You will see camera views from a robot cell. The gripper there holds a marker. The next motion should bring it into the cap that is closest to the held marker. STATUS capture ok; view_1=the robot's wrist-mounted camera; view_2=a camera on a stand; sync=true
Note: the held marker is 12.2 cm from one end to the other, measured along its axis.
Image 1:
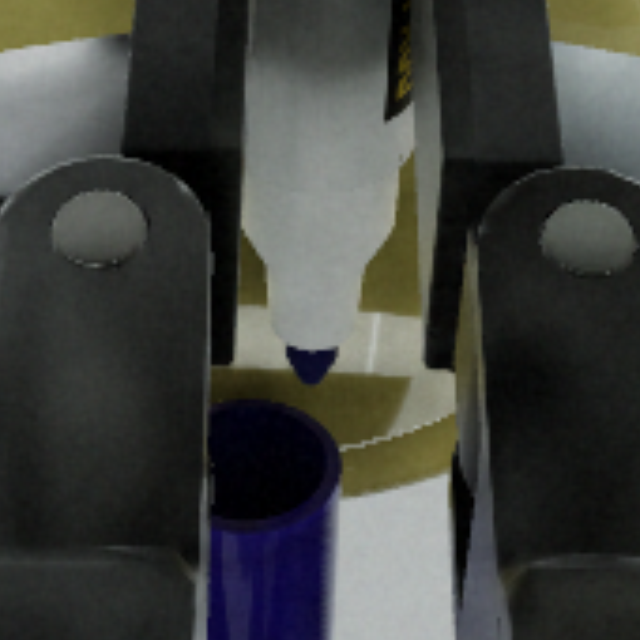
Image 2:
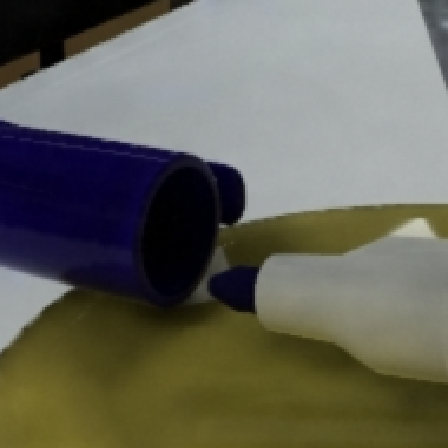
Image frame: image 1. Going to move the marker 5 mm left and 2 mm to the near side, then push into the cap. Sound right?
No. Swing the marker's rear end 7° to the far side, pivoting on its leading end. Then make that move, and push it straight in.
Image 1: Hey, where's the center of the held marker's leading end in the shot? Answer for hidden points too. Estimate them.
(310, 380)
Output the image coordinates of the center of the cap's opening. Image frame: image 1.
(248, 462)
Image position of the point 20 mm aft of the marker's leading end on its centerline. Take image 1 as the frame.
(317, 205)
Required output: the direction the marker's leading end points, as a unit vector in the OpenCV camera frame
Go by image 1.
[-0.04, 0.83, 0.55]
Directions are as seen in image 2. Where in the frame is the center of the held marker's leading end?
(209, 285)
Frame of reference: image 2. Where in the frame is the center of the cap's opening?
(179, 231)
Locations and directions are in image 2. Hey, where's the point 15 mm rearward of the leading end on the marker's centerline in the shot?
(345, 299)
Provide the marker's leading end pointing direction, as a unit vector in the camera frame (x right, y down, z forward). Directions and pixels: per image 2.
[-0.79, 0.00, 0.61]
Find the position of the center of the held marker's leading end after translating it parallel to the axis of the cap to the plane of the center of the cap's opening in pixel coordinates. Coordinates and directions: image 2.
(151, 272)
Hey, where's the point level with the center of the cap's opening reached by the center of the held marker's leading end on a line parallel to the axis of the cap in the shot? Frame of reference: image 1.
(309, 441)
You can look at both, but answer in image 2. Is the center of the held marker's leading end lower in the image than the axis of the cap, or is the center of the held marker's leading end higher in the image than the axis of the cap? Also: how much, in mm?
5 mm lower
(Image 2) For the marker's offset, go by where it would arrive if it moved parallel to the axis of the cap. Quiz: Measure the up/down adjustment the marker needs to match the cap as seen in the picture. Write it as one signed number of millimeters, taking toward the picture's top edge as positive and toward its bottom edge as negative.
+5 mm
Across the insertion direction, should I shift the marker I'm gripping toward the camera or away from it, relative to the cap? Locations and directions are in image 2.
I should shift it away from the camera.
